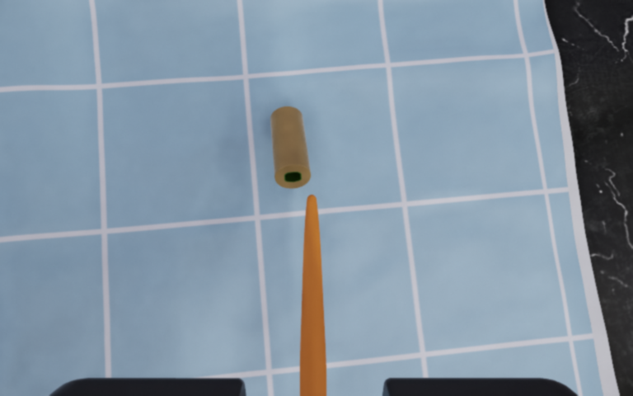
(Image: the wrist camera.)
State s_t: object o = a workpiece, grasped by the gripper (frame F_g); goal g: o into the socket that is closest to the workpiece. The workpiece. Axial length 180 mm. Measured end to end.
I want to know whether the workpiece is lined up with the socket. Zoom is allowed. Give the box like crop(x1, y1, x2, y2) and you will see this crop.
crop(240, 140, 350, 250)
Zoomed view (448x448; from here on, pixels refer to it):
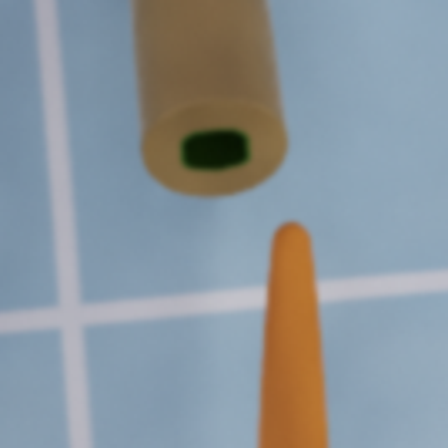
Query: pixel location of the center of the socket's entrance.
[215, 150]
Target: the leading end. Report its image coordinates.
[291, 224]
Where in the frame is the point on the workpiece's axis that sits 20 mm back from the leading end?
[292, 384]
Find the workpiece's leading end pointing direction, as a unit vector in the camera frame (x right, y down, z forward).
[-0.01, -0.83, 0.56]
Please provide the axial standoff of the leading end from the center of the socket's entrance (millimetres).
7 mm
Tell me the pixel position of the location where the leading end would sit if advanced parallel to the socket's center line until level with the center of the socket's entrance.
[285, 178]
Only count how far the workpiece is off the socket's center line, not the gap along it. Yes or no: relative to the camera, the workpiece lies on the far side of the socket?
Yes
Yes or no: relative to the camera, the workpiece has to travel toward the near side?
Yes
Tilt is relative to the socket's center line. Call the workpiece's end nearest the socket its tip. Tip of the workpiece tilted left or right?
Right
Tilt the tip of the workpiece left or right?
Left
